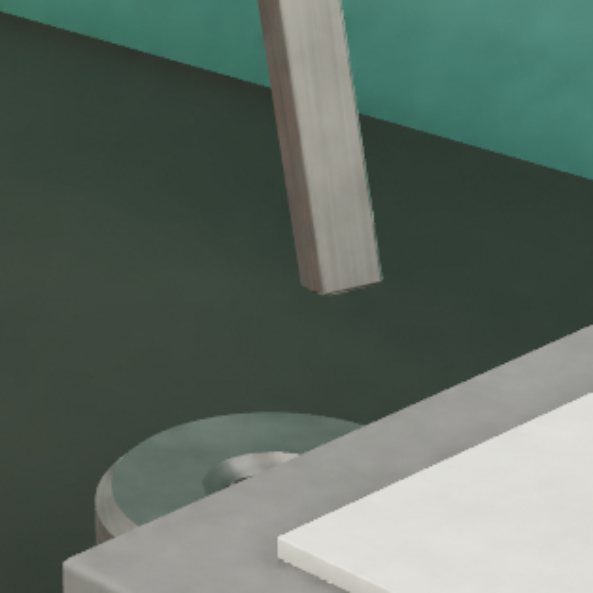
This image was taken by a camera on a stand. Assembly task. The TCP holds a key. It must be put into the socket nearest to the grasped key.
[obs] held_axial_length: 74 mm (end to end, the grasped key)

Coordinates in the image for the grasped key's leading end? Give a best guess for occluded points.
(342, 286)
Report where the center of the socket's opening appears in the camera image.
(274, 484)
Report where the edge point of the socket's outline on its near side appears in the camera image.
(273, 515)
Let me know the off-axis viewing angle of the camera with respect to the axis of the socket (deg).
63
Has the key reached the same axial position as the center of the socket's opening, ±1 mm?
No
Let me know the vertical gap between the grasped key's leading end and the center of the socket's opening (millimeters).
26.1
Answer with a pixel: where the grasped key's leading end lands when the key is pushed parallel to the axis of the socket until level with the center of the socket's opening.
(338, 479)
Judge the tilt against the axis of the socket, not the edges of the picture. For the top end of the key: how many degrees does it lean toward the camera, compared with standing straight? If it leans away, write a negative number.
-13°
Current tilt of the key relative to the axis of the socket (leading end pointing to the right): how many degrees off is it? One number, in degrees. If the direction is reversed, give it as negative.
9
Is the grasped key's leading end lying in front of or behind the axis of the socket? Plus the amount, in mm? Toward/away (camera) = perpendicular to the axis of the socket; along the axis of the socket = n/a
1.5 mm behind
